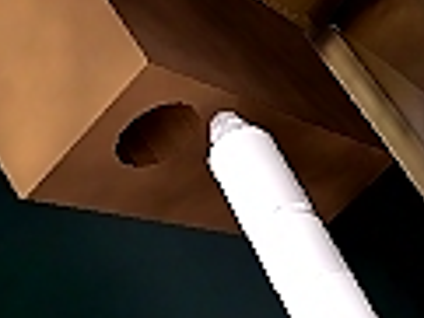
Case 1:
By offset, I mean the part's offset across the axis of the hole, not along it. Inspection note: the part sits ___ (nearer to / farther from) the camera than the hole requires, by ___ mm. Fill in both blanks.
Farther from, 4.9 mm
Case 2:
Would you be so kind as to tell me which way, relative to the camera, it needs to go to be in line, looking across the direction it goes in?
Toward the camera
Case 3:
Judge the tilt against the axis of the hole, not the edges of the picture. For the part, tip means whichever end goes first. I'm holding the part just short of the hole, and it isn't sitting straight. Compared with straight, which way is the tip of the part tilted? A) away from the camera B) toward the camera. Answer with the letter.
A
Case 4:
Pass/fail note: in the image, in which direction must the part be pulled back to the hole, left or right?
Left
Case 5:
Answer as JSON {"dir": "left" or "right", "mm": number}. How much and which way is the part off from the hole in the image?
{"dir": "right", "mm": 10.6}
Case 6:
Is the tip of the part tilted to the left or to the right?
The tip is tilted to the right.
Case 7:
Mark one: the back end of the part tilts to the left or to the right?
left
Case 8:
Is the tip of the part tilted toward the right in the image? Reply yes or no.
yes
